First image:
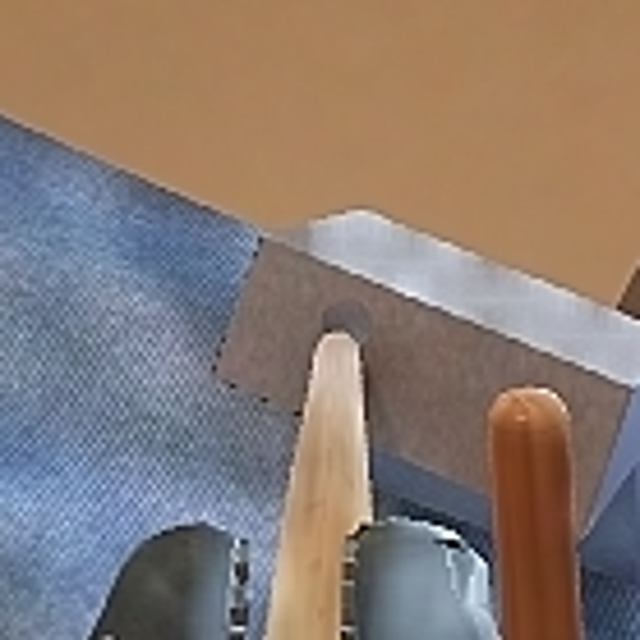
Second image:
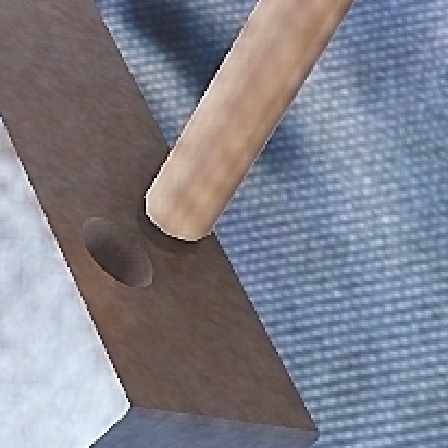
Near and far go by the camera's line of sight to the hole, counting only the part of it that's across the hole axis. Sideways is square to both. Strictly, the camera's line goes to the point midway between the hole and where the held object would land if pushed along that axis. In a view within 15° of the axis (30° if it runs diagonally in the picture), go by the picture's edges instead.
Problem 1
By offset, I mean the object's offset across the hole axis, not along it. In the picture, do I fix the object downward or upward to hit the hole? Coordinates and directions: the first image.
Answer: Fix it upward in the picture.
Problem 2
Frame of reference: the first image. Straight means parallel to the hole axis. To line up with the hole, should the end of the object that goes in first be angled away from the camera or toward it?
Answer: toward
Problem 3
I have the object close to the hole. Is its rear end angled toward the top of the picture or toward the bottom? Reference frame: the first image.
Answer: Bottom
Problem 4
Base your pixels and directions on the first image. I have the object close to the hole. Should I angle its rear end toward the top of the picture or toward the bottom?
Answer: Top
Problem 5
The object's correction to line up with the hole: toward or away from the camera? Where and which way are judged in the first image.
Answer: Toward
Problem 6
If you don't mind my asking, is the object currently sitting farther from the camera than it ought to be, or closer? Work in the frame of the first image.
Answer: farther
